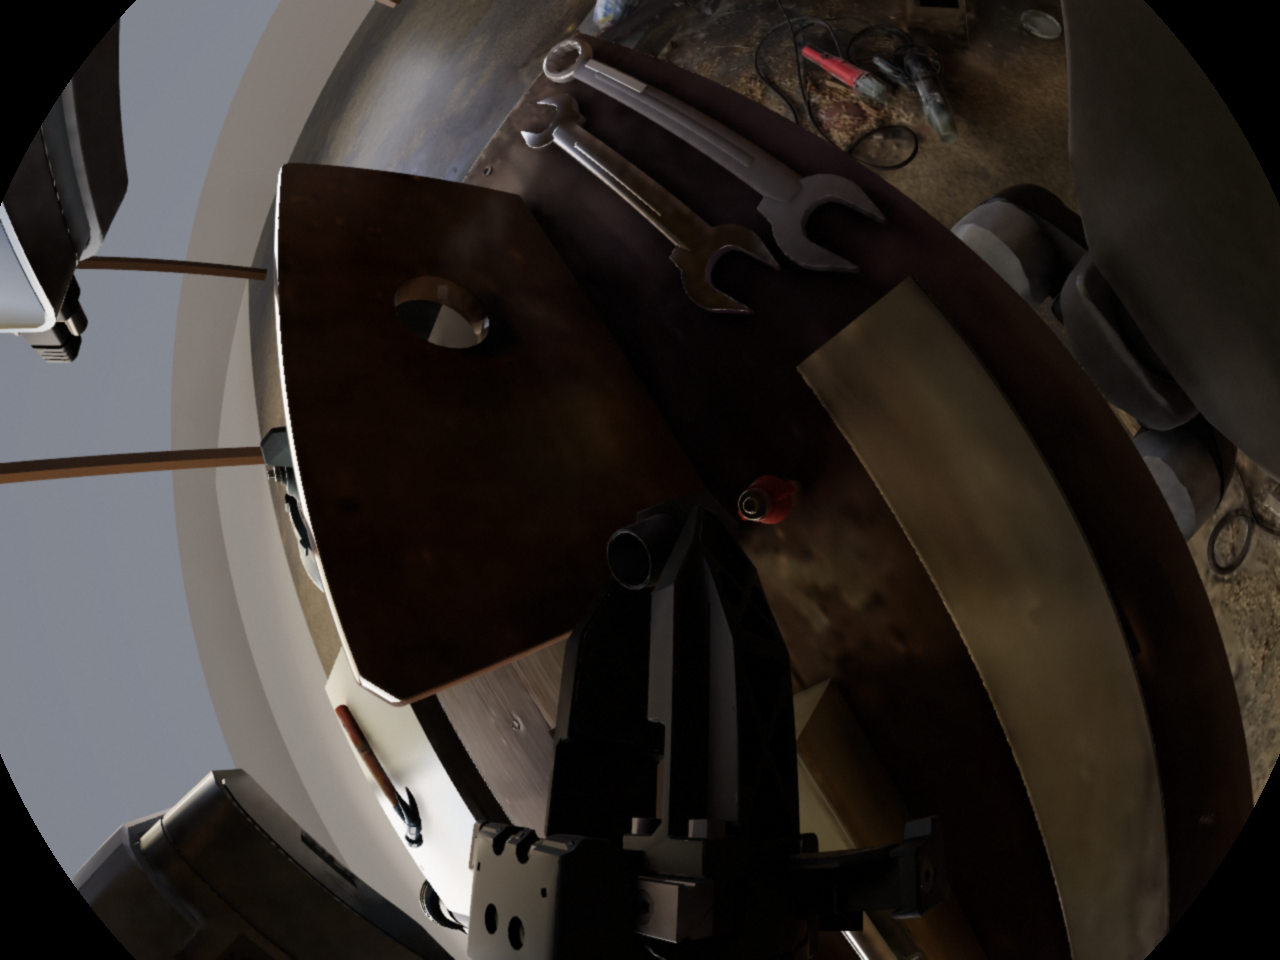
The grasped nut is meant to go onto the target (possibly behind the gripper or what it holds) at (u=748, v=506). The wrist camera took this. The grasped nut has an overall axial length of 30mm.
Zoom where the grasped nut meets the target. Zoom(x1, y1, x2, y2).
zoom(590, 440, 760, 610)
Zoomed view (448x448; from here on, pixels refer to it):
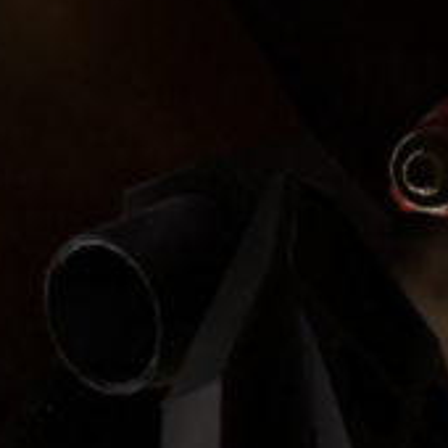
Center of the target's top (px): x=418, y=174
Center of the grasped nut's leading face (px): x=294, y=248
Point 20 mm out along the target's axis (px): x=353, y=193
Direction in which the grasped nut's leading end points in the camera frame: [0.66, -0.11, 0.74]
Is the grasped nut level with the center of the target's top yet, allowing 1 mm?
No
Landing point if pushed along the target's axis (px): x=413, y=205
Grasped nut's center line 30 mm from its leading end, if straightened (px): x=133, y=304
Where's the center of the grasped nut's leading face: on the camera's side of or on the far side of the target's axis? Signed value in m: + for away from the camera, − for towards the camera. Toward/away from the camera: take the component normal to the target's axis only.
0.002
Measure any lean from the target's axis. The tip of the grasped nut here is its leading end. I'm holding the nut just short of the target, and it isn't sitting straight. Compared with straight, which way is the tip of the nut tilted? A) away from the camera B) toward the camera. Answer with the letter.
B
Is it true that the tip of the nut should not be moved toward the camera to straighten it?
Yes
